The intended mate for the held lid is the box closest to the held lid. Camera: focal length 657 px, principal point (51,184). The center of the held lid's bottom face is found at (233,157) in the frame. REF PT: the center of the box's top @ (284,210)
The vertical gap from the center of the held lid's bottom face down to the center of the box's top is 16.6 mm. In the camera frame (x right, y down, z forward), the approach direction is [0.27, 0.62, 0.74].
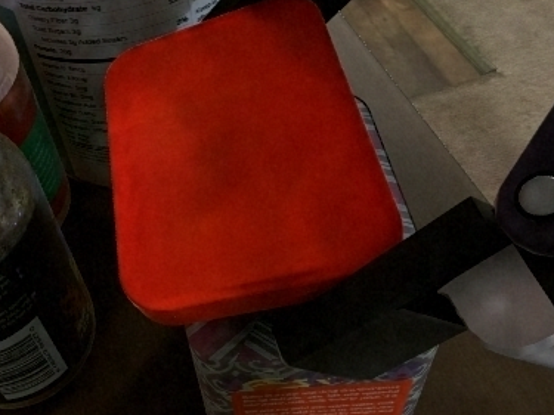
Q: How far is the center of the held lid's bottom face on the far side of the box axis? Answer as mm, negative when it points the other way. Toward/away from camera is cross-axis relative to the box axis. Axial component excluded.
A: 0.5
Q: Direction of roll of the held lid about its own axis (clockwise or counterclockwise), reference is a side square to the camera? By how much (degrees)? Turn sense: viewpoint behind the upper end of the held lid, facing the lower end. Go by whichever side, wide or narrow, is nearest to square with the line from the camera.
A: 7° clockwise
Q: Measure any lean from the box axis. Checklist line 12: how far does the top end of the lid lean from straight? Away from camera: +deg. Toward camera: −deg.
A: -5°
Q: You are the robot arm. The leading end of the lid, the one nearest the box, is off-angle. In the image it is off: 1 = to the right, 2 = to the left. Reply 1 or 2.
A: 1
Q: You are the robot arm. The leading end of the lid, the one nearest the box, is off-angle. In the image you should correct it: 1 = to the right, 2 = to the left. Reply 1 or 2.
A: 2
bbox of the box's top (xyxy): [159, 84, 466, 369]
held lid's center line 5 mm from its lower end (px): (227,141)
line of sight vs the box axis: 36°
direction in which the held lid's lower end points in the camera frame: [0.43, 0.54, 0.73]
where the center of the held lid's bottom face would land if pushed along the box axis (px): (238,210)
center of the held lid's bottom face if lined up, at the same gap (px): (284,156)
